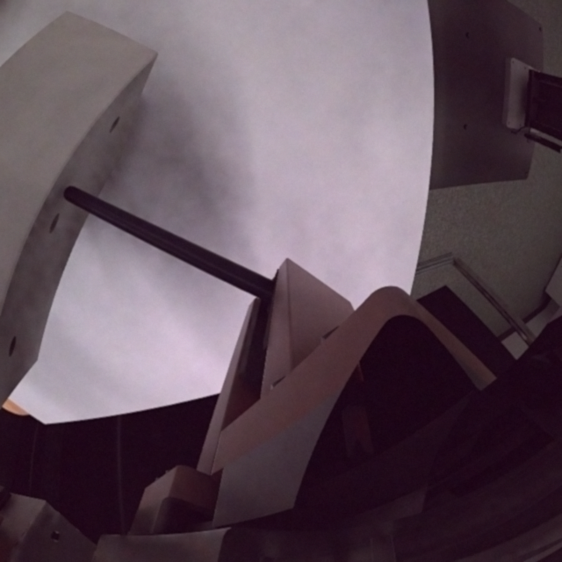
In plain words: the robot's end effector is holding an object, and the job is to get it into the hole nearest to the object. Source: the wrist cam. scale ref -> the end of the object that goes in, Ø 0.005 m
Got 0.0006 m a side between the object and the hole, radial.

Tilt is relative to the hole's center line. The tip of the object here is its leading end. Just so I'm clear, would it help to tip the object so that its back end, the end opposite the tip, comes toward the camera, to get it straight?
No
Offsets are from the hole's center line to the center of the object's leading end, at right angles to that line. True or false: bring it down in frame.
True
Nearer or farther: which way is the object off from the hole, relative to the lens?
Nearer
